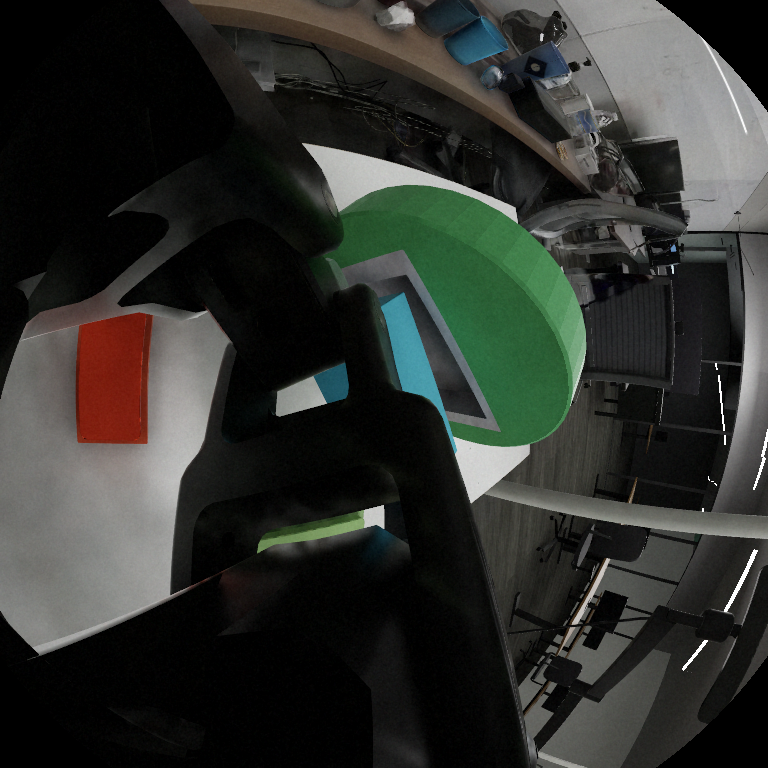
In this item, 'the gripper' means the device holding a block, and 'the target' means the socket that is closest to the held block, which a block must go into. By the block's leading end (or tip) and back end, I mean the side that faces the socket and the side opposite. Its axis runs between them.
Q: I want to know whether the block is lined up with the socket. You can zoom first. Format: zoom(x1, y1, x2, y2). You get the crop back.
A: zoom(230, 160, 560, 490)
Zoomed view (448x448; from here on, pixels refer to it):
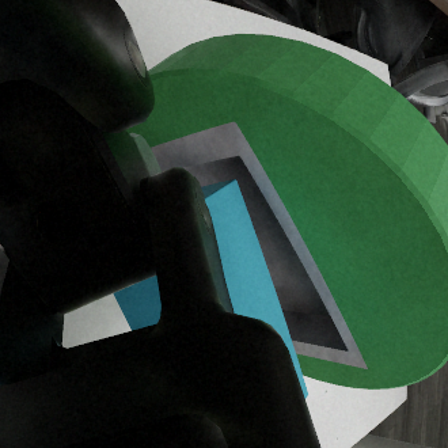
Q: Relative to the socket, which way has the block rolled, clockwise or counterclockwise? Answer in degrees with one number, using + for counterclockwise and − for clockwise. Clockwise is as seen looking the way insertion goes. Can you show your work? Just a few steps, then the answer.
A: Across its leading end, its midline runs from (185, 190) to (263, 389)
Matched to the socket, that would run from (184, 190) to (264, 389)
So it's rolled about 1° clockwise
Answer: -1
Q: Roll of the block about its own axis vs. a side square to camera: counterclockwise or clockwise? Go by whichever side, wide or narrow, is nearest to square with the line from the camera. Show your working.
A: Across its leading end, its midline runs from (185, 190) to (263, 389)
Square to the camera, that would run from (147, 218) to (309, 381)
So it's rolled about 33° clockwise
Answer: Clockwise
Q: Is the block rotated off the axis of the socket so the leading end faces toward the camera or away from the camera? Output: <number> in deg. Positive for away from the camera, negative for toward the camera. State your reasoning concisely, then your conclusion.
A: If it were straight, the block would be seen about 66° from end-on
It's seen about 48° from end-on
Its back end leans 66 - 48 = 18° toward the camera, so its leading end points away from the camera
Answer: 18
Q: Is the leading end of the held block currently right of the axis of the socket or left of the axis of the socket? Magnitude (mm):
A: Right, 0.2 mm
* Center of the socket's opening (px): (252, 266)
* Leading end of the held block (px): (228, 300)
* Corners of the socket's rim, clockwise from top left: (147, 176), (239, 155), (348, 351), (260, 333)
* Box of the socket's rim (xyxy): [147, 155, 348, 351]
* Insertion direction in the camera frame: [0.56, -0.73, 0.38]
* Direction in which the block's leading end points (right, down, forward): [0.55, -0.53, 0.64]
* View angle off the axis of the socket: 60°
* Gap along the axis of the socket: 13.0 mm
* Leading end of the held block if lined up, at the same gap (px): (227, 299)
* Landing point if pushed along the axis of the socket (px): (253, 266)
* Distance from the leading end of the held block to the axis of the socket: 0.2 mm
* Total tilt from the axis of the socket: 19°
